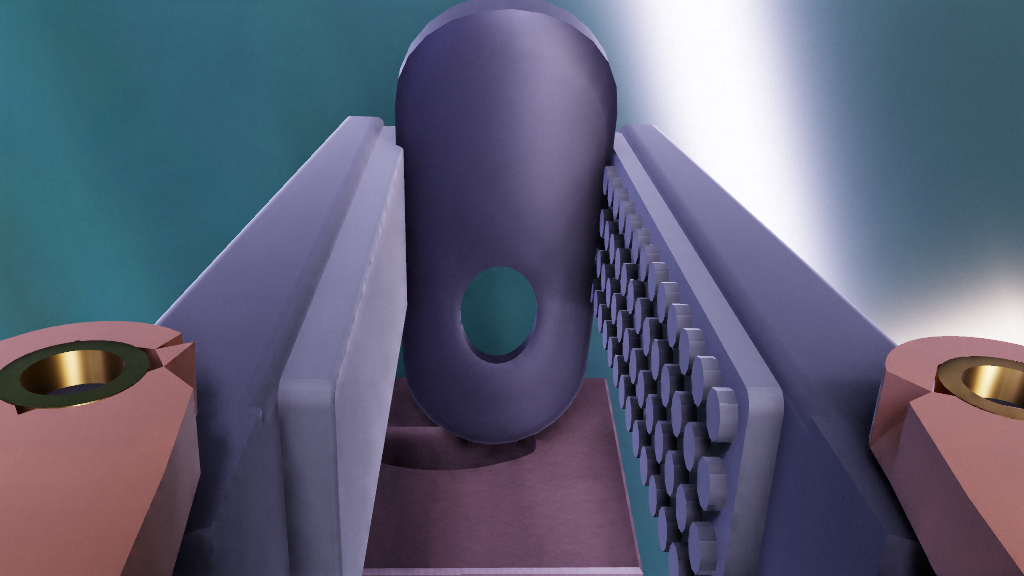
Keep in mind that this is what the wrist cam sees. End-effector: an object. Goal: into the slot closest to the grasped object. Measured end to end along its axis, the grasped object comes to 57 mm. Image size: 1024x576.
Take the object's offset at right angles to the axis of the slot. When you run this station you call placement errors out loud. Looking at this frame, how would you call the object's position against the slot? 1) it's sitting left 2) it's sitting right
2
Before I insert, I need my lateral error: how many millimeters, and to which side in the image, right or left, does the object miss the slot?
6.6 mm, right
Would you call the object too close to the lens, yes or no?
No
